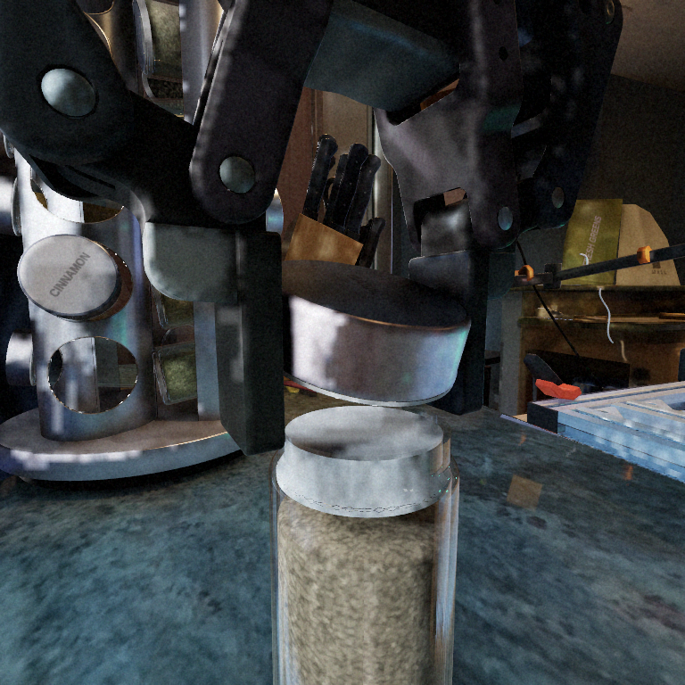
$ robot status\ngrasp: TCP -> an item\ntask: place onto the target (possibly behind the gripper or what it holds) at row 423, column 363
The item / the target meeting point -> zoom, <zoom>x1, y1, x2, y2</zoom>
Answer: <zoom>160, 190, 510, 540</zoom>
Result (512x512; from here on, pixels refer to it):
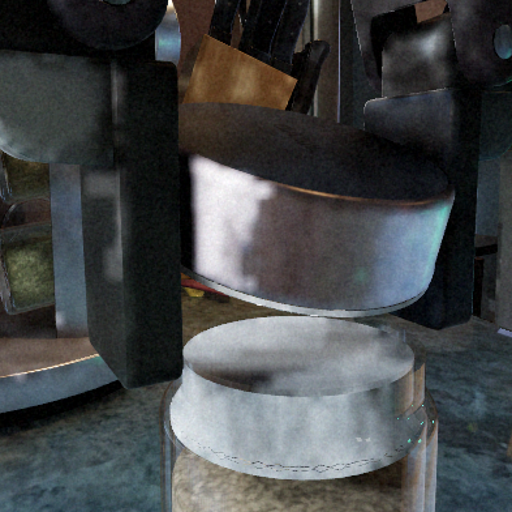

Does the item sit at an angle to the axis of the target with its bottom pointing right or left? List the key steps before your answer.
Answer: Bottom at (284, 235)
10 mm back along its center line: (298, 173)
If it were straight, that would be at (284, 169)
The difference has a component of 14.7 px right
At about 6.73 px/mm, that's 14.7 / 6.73 = 2.2 mm
Its back end leans asin(2.2 / 10) = 13° that way, so its bottom points left
Answer: left

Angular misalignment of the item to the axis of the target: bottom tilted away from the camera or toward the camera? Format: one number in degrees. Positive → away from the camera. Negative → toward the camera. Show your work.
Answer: If it were straight, the item would be seen about 82° from end-on
It's seen about 67° from end-on
Its back end leans 82 - 67 = 15° toward the camera, so its bottom points away from the camera
Answer: +15

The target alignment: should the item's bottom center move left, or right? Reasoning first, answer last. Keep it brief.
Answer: Bottom at (284, 235), target at (297, 341)
Gap along the axis ≈ 17.5 mm
Pushed straight on, it lands at (285, 345)
Its miss has a component of 12.1 px left
Scale that way ≈ 6.31 px/mm
Offset = 12.1 / 6.31 = 1.9 mm
Answer: right

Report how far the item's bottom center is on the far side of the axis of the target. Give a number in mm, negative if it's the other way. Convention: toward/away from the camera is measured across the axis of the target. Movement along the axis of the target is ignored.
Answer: -2.1

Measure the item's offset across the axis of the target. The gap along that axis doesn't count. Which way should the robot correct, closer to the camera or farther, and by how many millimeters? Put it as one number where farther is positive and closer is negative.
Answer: +2.1 mm

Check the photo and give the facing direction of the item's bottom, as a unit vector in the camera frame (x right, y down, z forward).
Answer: [-0.20, 0.90, 0.38]

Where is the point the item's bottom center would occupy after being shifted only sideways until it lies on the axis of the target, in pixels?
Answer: (296, 233)

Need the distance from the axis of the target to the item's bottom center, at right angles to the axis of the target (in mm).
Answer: 2.9 mm
